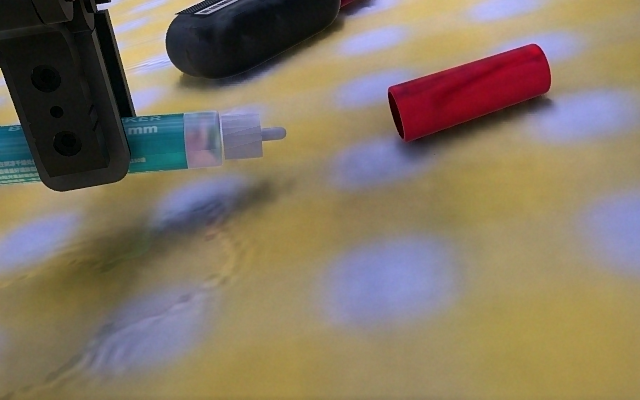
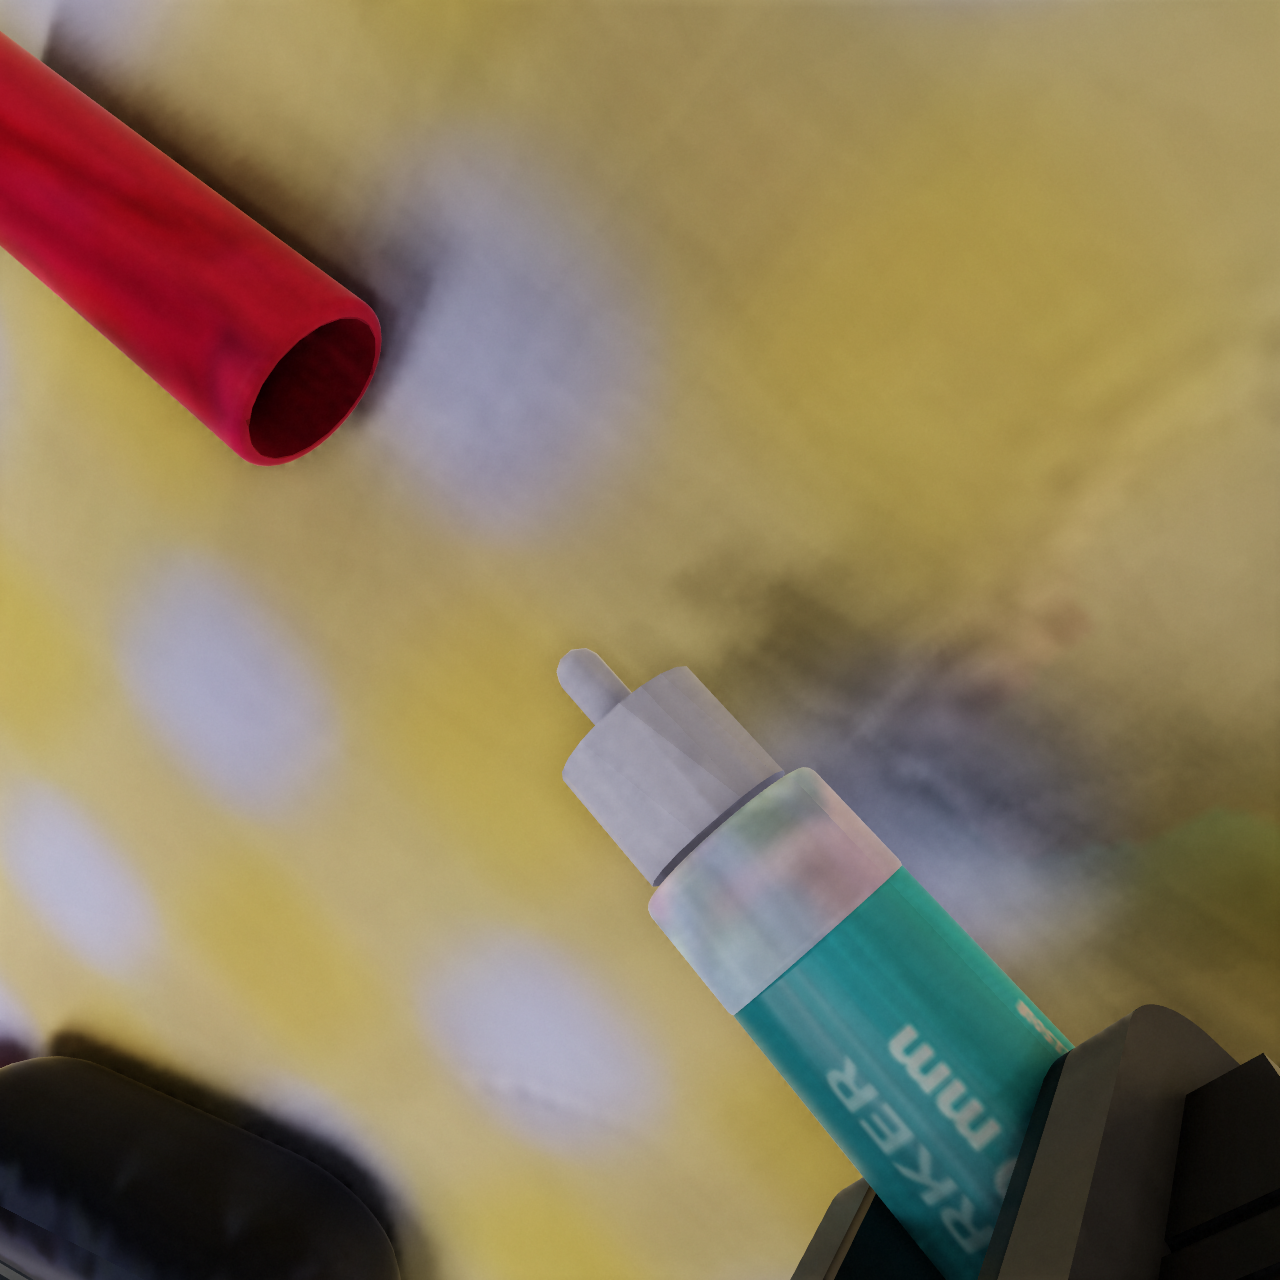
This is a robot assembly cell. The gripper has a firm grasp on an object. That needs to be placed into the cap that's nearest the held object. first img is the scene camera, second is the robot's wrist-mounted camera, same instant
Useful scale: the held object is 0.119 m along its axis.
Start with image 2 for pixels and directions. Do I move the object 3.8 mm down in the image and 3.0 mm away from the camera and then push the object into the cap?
No. That move goes the wrong way. Tilt the object's tail end 8.6° up in the image and 11.0° away from the camera, pivoting on its leading end. Shift the object 3.8 mm up in the image and 3.0 mm away from the camera. Then push it straight in.
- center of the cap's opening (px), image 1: [396, 115]
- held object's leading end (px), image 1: [286, 132]
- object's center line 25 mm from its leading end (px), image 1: [195, 140]
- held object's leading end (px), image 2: [566, 655]
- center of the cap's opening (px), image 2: [313, 389]
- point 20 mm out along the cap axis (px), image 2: [499, 538]
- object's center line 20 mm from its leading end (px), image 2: [744, 856]
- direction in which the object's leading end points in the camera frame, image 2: [-0.65, -0.70, 0.30]
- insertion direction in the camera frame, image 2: [-0.77, -0.62, 0.11]
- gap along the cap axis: 30.6 mm
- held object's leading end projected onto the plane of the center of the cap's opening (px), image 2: [268, 413]
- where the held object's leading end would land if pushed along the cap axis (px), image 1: [391, 98]
